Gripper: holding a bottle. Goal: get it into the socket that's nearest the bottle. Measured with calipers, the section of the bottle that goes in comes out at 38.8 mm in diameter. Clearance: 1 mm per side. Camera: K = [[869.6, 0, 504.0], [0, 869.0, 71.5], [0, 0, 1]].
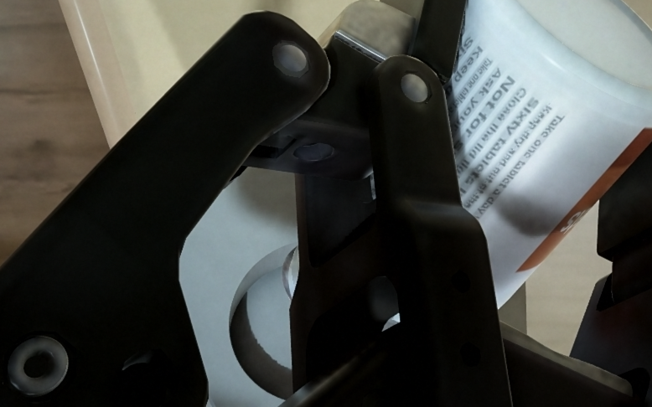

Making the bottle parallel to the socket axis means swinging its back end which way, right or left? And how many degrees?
left, 15.4°
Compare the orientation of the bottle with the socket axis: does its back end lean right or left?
right
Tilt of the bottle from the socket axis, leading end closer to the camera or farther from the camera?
closer
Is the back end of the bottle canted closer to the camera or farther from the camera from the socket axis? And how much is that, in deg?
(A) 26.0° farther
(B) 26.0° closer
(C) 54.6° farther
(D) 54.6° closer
A
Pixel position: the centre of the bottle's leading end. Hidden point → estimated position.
x=358, y=298
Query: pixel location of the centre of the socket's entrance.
x=315, y=317
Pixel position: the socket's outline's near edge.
x=287, y=400
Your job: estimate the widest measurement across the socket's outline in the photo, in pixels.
170 px
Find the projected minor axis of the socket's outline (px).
162 px
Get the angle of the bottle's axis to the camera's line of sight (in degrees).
48.8°
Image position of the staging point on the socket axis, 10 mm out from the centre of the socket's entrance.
x=319, y=303
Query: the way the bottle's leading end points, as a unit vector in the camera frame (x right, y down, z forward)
[-0.56, 0.72, 0.41]
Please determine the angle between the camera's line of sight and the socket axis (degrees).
18.7°
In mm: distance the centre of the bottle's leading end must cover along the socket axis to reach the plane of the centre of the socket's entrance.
21 mm
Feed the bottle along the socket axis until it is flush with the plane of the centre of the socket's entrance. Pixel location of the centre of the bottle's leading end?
x=347, y=326
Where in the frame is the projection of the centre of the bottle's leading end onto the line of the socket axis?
x=323, y=288
